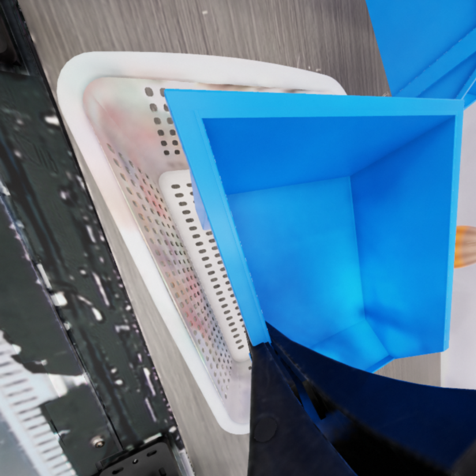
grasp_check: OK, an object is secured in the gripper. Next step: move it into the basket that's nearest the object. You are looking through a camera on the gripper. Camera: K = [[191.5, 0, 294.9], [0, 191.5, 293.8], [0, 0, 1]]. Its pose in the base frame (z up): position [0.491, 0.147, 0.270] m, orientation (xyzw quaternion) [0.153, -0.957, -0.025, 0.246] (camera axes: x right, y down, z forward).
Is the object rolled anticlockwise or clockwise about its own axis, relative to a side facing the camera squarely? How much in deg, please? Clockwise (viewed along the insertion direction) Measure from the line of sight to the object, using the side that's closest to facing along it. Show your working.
Across its leading end, its midline runs from (286, 183) to (319, 342)
Square to the camera, that would run from (327, 191) to (284, 350)
So it's rolled about 30° anticlockwise
So: Anticlockwise, 30 deg

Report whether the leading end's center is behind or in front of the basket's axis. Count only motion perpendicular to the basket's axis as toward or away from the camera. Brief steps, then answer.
Leading end at (305, 274), basket at (291, 259)
Gap along the axis ≈ 13.0 mm
Pushed straight in, it lands at (299, 274)
Its miss has a component of 8.3 px away from the viewer
Scale that way ≈ 0.78 px/mm
Offset = 8.3 / 0.78 = 10.6 mm
So: Behind

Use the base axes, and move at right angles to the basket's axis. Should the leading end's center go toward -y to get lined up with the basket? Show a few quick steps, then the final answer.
Move toward the bottom of the picture ≈ -17.0 mm, along [-0.35, 0.94, 0.00]
Move away from the viewer ≈ -10.6 mm, along [-0.94, -0.35, 0.00]
y: -17.0 × 0.94 + -10.6 × -0.35 = -12.3 mm
So: Yes

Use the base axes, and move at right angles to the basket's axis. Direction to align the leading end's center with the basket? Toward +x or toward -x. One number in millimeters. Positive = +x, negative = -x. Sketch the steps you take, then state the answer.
Move toward the bottom of the picture ≈ -17.0 mm, along [-0.35, 0.94, 0.00]
Move away from the viewer ≈ -10.6 mm, along [-0.94, -0.35, 0.00]
x: -17.0 × -0.35 + -10.6 × -0.94 = 15.9 mm
So: +15.9

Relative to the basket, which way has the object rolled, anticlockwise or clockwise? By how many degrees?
Clockwise, 1 deg

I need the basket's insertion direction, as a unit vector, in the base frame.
[0.00, 0.00, -1.00]

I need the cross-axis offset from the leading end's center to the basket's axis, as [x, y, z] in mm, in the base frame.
[15.9, -12.2, 0.0]

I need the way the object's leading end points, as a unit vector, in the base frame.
[0.00, -0.10, -1.00]

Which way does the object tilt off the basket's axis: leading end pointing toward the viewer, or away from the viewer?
Away

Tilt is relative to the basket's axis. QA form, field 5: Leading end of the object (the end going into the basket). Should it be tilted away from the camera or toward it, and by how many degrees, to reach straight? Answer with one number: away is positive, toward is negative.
-2°

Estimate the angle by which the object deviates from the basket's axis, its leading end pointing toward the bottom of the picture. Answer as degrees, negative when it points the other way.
-5

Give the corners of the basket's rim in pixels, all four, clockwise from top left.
(54, 67), (343, 89), (384, 334), (236, 435)

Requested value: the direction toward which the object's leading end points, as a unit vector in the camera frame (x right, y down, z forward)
[-0.43, -0.22, 0.88]

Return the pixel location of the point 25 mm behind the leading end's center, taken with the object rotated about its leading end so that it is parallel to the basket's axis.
(318, 275)
